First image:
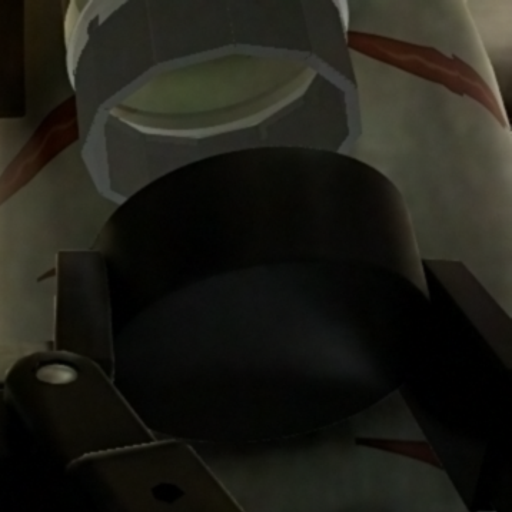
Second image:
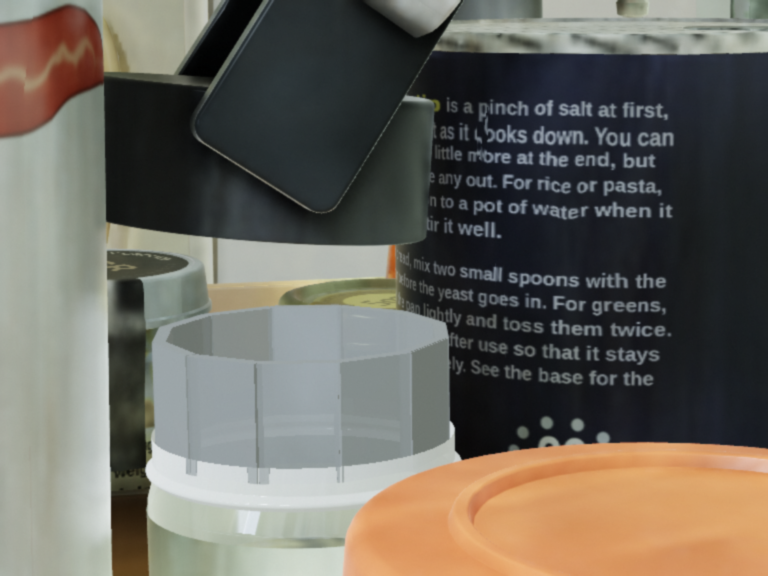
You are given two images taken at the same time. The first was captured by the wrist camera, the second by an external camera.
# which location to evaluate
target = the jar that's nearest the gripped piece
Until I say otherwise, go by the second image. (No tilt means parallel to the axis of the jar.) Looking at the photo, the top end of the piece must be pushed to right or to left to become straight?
left

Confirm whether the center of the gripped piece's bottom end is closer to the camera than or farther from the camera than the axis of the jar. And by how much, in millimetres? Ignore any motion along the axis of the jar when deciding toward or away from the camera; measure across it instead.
closer, 4.0 mm

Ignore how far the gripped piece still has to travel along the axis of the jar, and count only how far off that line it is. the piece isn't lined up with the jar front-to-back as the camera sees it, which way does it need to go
back, away from the camera

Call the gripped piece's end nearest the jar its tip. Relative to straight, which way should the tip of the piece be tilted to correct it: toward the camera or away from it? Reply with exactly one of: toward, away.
away

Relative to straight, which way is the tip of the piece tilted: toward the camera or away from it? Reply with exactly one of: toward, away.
toward
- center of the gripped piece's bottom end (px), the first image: [246, 257]
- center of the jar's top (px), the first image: [222, 145]
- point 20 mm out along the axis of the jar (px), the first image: [238, 251]
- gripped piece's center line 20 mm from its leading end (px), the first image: [264, 364]
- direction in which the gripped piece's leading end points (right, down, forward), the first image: [-0.03, -0.82, 0.57]
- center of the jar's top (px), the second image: [300, 330]
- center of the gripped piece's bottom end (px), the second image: [251, 224]
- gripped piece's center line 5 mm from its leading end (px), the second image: [254, 189]
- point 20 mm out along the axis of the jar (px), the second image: [298, 195]
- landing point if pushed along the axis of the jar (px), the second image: [253, 336]
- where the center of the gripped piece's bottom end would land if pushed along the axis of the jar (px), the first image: [232, 173]
